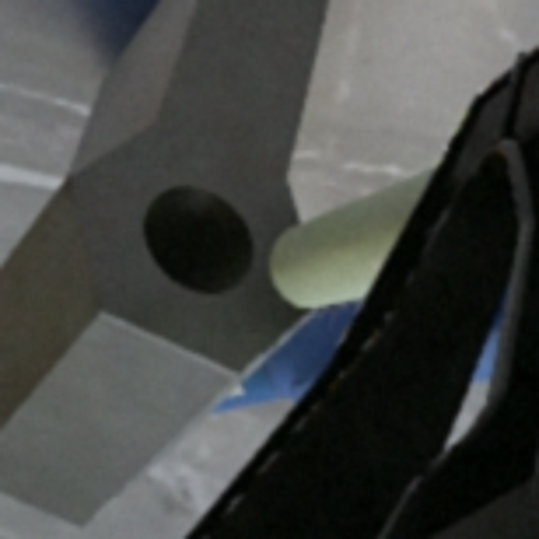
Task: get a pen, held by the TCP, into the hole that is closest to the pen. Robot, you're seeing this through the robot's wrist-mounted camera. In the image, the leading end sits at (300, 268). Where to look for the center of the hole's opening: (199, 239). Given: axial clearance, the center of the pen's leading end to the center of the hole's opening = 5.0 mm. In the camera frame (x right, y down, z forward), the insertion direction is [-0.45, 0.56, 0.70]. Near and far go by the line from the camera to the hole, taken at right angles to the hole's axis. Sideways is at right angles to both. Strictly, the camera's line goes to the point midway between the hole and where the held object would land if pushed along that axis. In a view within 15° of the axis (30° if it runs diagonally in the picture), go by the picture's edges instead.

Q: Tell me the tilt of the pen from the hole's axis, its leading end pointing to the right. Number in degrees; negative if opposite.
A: -12
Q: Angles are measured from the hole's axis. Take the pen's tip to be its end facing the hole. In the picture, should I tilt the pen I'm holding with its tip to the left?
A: No
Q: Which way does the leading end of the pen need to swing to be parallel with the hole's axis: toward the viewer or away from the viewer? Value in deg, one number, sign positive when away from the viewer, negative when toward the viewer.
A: -15
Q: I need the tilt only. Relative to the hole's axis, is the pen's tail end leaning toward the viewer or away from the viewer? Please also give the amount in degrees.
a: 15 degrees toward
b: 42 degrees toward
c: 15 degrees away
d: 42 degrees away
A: a
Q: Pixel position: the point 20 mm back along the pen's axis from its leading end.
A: (385, 241)
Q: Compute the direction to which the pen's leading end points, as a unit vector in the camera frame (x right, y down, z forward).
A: [-0.45, 0.26, 0.85]
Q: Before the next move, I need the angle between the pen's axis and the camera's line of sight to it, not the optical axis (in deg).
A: 29 degrees
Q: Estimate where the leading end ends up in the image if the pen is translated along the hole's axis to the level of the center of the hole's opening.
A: (281, 288)
